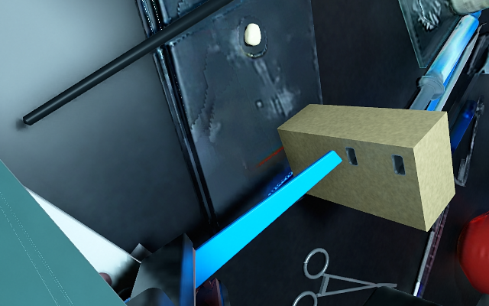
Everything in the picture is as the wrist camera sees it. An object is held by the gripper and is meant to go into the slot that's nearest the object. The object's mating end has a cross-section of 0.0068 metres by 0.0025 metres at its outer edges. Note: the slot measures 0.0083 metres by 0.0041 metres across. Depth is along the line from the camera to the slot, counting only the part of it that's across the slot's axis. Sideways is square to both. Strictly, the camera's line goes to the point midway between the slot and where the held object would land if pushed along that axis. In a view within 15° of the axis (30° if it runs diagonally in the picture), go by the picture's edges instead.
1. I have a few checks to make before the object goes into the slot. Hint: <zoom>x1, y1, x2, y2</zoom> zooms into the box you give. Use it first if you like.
<zoom>280, 110, 380, 210</zoom>
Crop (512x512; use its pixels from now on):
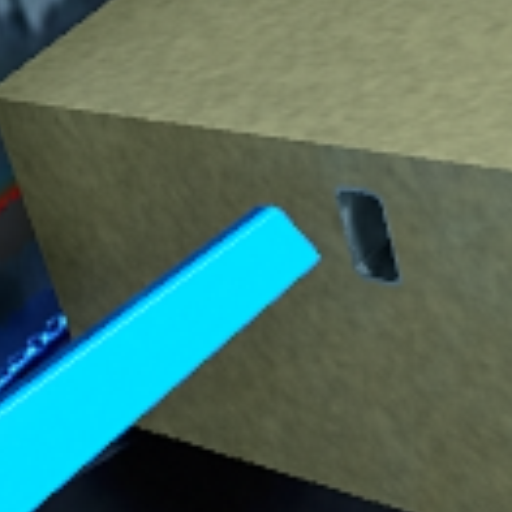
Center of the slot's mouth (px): [368, 236]
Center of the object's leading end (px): [295, 227]
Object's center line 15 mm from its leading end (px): [151, 343]
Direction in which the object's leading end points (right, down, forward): [0.78, -0.58, 0.21]
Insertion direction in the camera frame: [0.71, -0.53, 0.47]
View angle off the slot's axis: 50°
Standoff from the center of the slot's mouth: 6.4 mm
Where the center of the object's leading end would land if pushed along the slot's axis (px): [343, 183]

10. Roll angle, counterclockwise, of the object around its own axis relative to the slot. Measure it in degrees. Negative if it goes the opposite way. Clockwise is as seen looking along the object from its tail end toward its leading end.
16

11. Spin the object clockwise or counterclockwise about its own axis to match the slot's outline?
Clockwise

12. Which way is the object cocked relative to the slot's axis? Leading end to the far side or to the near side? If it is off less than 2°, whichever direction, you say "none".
Near side

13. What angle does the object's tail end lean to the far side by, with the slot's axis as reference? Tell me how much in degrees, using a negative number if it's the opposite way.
15
